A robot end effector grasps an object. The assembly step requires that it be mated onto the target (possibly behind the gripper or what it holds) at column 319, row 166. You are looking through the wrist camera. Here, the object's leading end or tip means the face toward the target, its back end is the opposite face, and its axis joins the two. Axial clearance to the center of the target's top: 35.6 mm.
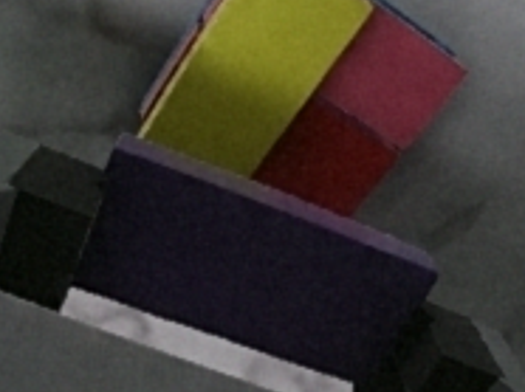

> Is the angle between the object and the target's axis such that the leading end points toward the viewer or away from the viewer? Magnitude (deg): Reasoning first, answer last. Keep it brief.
Leading end at (252, 255)
10 mm back along its center line: (255, 292)
If it were straight, that would be at (256, 301)
The difference has a component of 8.5 px toward the viewer
At about 6.76 px/mm, that's 8.5 / 6.76 = 1.3 mm
Its back end leans asin(1.3 / 10) = 7° that way, so its leading end points away from the viewer
Answer: 7 degrees away

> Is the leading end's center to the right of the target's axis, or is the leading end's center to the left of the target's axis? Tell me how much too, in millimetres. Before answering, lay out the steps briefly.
Leading end at (252, 255), target at (319, 166)
Gap along the axis ≈ 35.6 mm
Pushed straight on, it lands at (241, 144)
Its miss has a component of 72.2 px to the left
Scale that way ≈ 5.65 px/mm
Offset = 72.2 / 5.65 = 12.8 mm
Answer: 12.8 mm left

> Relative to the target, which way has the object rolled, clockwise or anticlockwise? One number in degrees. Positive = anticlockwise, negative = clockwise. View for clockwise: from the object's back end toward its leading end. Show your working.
Across its leading end, its midline runs from (96, 198) to (393, 308)
Matched to the target, that would run from (107, 174) to (380, 327)
So it's rolled about 10° anticlockwise
Answer: 10

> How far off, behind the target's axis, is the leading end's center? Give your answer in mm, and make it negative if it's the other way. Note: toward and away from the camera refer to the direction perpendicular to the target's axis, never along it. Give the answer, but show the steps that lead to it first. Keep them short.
Leading end at (252, 255), target at (319, 166)
Gap along the axis ≈ 35.6 mm
Pushed straight on, it lands at (241, 144)
Its miss has a component of 36.7 px toward the viewer
Scale that way ≈ 5.06 px/mm
Offset = 36.7 / 5.06 = 7.3 mm
Answer: -7.3

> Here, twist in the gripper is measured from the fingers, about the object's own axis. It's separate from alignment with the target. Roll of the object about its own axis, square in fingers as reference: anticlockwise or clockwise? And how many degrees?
1 degree anticlockwise
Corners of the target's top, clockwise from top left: (298, 89), (402, 156), (338, 234), (235, 177)
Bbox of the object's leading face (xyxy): [75, 130, 427, 361]
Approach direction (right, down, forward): [-0.06, -0.60, 0.79]
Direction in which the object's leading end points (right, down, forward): [-0.04, -0.50, 0.86]
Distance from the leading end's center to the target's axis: 14.7 mm
